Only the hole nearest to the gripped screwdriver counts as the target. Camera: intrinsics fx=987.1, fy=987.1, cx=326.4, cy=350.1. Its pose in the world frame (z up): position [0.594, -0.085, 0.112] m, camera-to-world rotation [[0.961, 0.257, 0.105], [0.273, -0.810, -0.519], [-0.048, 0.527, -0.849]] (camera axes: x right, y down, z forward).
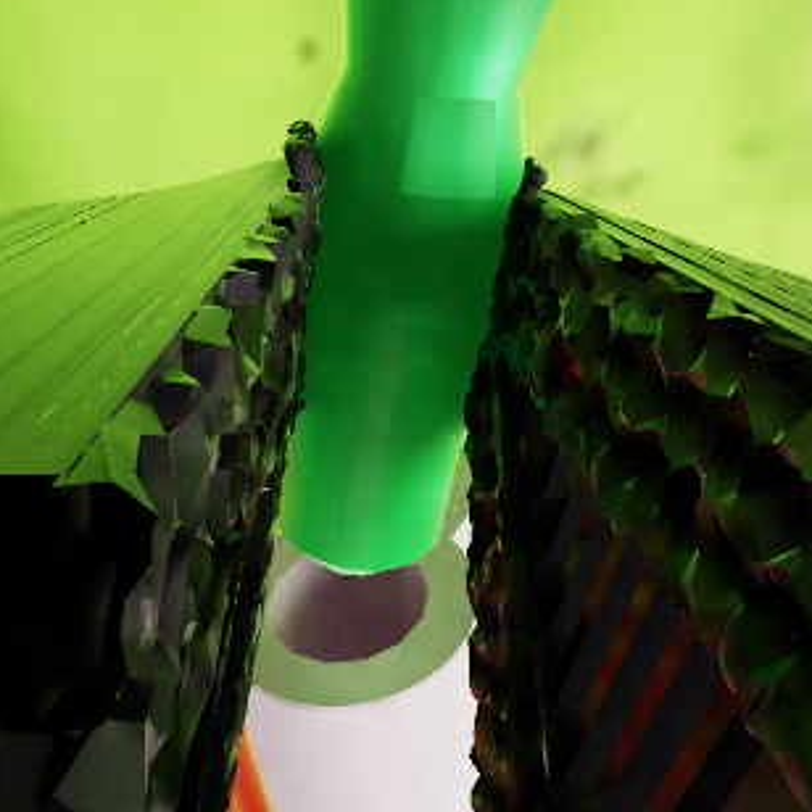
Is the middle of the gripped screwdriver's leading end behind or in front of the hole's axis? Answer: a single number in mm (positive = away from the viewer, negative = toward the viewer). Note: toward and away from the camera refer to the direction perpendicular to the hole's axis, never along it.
-7.0
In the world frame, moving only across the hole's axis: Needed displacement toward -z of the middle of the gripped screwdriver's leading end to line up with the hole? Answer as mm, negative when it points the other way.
6.6
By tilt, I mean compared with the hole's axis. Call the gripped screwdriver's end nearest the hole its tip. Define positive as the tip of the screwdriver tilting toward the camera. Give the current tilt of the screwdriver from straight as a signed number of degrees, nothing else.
-4
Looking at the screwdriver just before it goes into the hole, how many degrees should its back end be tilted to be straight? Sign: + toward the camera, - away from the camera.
-4°
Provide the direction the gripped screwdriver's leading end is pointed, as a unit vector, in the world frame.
[0.16, -0.99, -0.01]
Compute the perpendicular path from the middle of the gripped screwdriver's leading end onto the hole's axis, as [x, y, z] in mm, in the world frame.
[-2.7, -1.3, -6.6]
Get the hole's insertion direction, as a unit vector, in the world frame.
[0.42, -0.91, 0.00]
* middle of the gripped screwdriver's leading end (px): [351, 537]
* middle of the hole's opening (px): [347, 598]
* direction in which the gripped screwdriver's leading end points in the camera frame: [-0.11, 0.83, 0.54]
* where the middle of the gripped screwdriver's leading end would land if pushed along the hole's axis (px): [371, 638]
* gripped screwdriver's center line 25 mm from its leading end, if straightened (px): [312, 340]
